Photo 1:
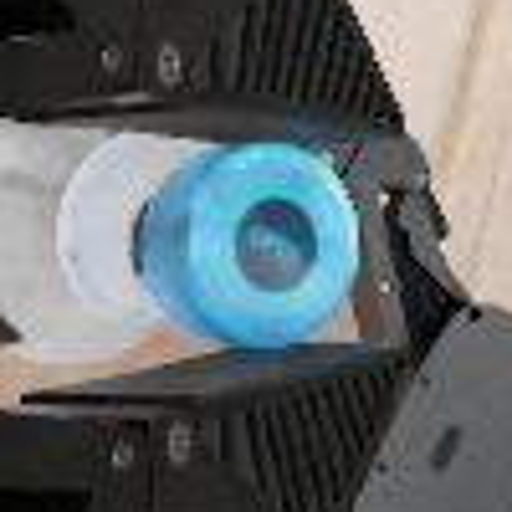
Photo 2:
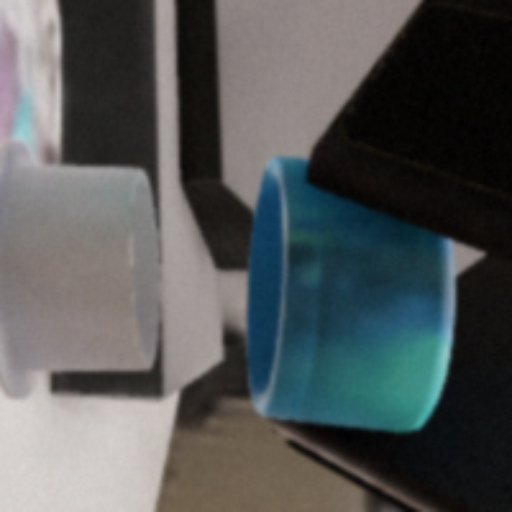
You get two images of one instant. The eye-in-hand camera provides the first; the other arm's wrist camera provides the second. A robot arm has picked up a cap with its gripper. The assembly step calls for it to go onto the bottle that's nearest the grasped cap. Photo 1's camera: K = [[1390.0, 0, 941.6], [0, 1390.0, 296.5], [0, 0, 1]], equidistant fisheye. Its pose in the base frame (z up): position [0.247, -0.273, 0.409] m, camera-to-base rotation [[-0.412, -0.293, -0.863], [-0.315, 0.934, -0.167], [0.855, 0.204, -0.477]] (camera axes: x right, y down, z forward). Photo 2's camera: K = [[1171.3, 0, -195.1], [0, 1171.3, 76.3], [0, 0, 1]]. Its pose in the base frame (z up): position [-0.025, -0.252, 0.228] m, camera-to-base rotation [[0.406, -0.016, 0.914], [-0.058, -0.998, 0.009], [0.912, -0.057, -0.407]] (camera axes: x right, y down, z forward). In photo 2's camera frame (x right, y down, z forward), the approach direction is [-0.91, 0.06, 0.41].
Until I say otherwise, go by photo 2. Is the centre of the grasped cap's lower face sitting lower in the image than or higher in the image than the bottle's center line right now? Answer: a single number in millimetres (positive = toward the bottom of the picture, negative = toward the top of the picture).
1.8

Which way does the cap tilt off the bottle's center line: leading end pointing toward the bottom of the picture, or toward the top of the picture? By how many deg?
Up, 6°

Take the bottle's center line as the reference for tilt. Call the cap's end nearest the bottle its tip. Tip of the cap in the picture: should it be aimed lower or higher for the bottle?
lower

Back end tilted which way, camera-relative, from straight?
Away from the camera.
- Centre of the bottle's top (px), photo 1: [186, 242]
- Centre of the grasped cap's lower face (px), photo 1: [229, 245]
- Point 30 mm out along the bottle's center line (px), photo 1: [282, 278]
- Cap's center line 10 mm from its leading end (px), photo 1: [256, 245]
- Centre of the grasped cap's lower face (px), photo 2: [264, 283]
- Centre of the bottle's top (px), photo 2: [145, 267]
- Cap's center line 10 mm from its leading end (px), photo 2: [354, 293]
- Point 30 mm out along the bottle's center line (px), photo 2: [415, 270]
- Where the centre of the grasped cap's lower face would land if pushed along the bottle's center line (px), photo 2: [146, 282]
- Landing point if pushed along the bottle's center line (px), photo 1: [188, 230]

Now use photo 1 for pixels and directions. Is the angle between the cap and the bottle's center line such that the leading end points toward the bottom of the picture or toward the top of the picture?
Down

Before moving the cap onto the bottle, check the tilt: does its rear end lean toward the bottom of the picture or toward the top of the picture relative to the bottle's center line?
Up
